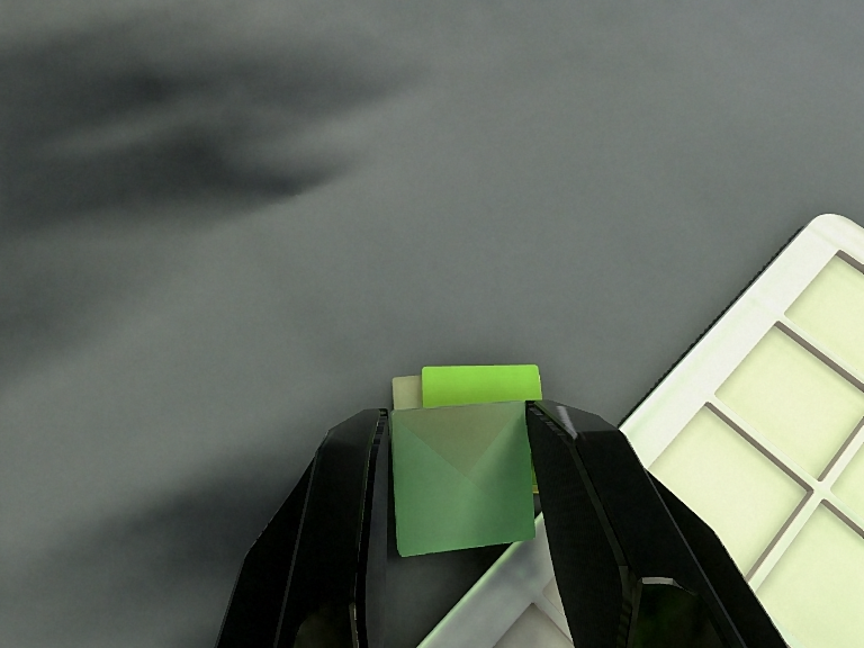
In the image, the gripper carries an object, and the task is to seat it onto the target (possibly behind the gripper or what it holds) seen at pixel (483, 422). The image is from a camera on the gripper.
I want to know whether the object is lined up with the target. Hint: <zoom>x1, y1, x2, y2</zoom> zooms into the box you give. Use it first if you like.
<zoom>270, 228, 690, 648</zoom>
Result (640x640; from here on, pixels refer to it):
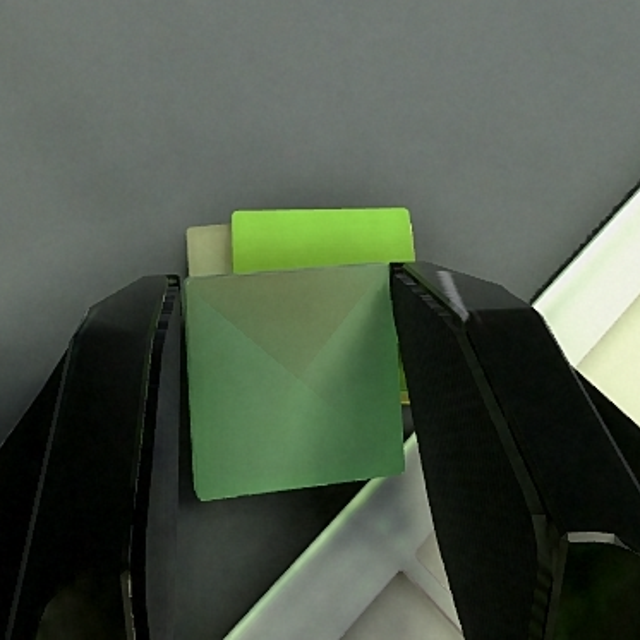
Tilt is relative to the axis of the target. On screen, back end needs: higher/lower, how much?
Higher, 21°
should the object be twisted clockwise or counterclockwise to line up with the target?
clockwise
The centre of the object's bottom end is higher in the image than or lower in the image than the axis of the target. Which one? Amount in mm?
12 mm lower
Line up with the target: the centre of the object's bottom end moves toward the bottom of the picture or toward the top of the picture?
up
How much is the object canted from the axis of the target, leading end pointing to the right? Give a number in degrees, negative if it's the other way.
-11
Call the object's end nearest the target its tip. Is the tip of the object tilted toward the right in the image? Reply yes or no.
no
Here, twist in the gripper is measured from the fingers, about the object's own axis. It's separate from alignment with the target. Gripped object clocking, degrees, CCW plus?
+3°
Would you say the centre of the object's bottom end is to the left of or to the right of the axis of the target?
left
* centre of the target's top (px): (325, 295)
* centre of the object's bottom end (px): (291, 373)
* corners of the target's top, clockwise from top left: (230, 209), (410, 206), (429, 390), (233, 394)
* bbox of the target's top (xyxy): [230, 206, 429, 394]
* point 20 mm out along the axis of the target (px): (340, 252)
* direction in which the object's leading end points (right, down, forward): [-0.20, 0.05, 0.98]
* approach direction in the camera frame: [-0.01, 0.42, 0.91]
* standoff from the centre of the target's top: 9 mm
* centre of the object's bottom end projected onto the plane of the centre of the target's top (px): (288, 385)
